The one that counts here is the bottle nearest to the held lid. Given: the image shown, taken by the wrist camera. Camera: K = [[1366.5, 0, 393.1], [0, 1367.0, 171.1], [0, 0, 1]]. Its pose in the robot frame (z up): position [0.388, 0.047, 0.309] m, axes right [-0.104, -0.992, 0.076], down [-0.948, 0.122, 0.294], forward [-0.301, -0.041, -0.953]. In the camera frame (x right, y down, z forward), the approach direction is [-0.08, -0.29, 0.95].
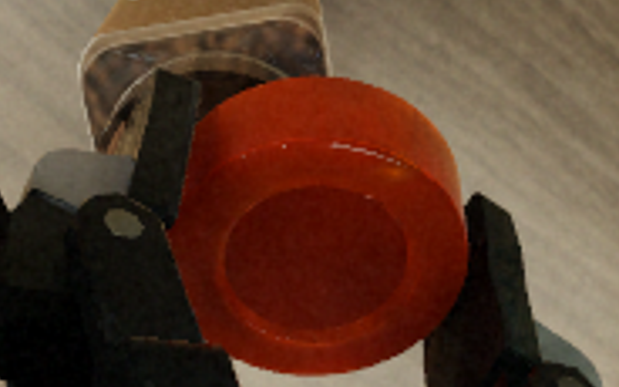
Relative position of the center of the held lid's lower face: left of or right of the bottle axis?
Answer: Right
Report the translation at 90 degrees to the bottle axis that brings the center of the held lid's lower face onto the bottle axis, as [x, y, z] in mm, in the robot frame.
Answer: [1.6, 15.7, 0.0]
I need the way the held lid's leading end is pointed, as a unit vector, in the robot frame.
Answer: [0.30, -0.04, -0.95]
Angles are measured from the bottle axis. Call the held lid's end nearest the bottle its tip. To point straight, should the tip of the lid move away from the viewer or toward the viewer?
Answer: away
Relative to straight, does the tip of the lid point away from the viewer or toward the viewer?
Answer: toward
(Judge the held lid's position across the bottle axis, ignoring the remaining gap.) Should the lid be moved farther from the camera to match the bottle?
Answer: Yes
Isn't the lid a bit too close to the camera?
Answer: Yes
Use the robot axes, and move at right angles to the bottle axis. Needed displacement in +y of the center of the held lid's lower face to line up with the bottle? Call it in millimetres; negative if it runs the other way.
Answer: +16
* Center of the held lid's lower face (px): (314, 200)
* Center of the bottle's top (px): (212, 185)
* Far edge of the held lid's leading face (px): (305, 311)
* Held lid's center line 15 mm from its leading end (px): (316, 262)
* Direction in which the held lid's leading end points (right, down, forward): [-0.06, -0.57, 0.82]
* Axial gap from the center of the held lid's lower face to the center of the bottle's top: 9 mm
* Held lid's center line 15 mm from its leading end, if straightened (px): (316, 233)
